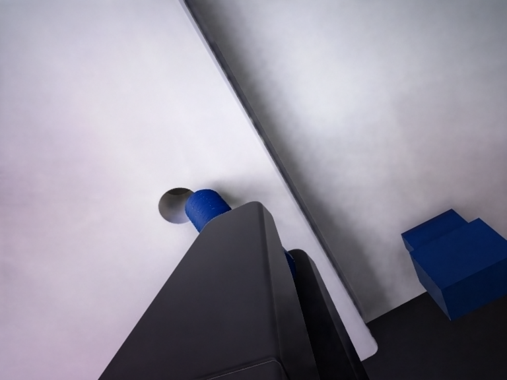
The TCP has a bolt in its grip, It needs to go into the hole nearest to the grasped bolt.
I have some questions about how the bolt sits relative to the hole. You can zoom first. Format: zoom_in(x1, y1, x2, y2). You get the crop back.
zoom_in(120, 120, 280, 280)
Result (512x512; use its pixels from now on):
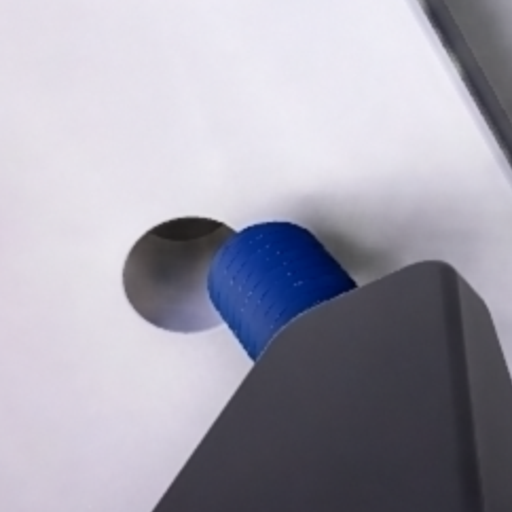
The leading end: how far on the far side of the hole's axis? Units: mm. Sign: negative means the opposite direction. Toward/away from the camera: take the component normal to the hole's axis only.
-2
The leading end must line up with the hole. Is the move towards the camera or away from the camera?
away
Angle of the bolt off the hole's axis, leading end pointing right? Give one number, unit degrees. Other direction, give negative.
-15
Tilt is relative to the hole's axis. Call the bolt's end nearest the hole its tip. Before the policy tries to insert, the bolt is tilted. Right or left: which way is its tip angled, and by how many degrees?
Left, 15 degrees
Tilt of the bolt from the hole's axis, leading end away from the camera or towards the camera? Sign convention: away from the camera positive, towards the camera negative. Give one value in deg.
-2
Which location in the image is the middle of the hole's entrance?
[191, 277]
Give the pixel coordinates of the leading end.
[264, 271]
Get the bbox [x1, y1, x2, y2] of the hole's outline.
[125, 219, 256, 332]
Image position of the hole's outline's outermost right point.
[256, 267]
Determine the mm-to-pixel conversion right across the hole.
14.7
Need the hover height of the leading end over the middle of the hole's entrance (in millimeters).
4 mm
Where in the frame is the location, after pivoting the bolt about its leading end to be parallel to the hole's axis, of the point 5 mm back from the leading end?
[271, 308]
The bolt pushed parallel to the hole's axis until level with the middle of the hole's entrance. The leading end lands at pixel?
[259, 245]
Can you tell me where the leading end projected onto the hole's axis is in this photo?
[193, 303]
